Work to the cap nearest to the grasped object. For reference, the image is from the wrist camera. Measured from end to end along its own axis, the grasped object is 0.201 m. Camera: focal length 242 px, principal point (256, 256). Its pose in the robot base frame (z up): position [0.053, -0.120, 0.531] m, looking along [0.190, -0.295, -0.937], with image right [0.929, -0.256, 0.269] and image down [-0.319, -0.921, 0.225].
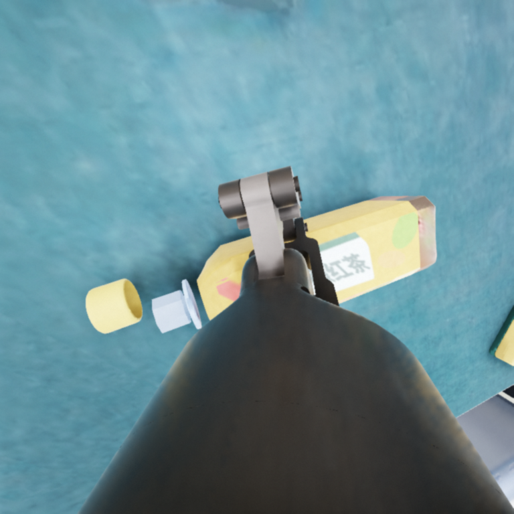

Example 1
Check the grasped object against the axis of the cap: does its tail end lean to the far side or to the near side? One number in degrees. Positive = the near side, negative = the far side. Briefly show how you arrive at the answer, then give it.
If it were straight, the grasped object would be seen about 76° from end-on
It's seen about 77° from end-on
Its tail end leans 77 - 76 = 1° to the far side, so its leading end points to the near side
Answer: -1
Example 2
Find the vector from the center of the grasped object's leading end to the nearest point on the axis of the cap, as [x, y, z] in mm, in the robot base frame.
[0.0, 14.9, -3.9]
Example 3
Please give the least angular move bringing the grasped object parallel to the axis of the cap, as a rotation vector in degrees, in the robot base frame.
[0, 0, 1]
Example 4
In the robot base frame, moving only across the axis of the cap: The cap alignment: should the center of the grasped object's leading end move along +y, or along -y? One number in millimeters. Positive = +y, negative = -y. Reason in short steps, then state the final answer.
Move toward the bottom of the picture ≈ -15.3 mm, along [0.00, -0.94, 0.34]
Move to the far side ≈ -1.4 mm, along [0.00, -0.34, -0.94]
y: -15.3 × -0.94 + -1.4 × -0.34 = 14.9 mm
Answer: 14.9
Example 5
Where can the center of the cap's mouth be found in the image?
(133, 299)
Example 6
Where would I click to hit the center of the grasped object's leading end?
(158, 315)
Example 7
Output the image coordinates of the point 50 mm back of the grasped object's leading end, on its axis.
(231, 290)
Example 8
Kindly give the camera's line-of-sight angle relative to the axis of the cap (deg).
73°
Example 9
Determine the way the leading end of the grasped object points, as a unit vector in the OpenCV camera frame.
[-0.93, 0.31, -0.21]
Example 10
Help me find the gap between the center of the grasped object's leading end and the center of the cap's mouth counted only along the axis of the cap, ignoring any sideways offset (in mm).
10.8 mm
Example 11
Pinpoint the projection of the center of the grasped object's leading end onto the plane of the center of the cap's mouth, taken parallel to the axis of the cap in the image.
(141, 321)
